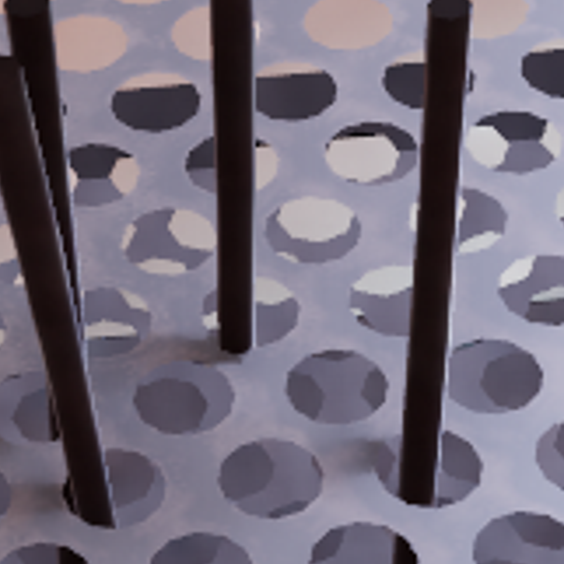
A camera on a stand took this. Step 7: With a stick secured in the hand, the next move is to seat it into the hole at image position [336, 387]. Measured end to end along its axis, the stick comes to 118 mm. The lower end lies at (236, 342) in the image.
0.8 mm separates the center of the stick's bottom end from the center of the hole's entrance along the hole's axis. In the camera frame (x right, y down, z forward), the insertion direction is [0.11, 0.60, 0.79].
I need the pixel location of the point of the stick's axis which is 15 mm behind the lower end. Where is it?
(226, 197)
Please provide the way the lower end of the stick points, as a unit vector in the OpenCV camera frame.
[0.16, 0.63, 0.76]
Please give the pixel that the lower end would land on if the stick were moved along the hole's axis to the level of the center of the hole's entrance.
(236, 349)
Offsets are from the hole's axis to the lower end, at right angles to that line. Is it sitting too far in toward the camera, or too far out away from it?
Too far out away from it
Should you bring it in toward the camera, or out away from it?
In toward the camera
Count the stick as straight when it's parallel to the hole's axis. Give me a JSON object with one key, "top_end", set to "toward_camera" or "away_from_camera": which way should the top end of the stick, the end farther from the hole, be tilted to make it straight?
{"top_end": "toward_camera"}
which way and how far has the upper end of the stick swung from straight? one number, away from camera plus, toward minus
+2°
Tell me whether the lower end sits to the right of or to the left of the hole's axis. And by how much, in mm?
7.9 mm left
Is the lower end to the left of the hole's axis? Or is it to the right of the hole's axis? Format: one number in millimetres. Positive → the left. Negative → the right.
7.9
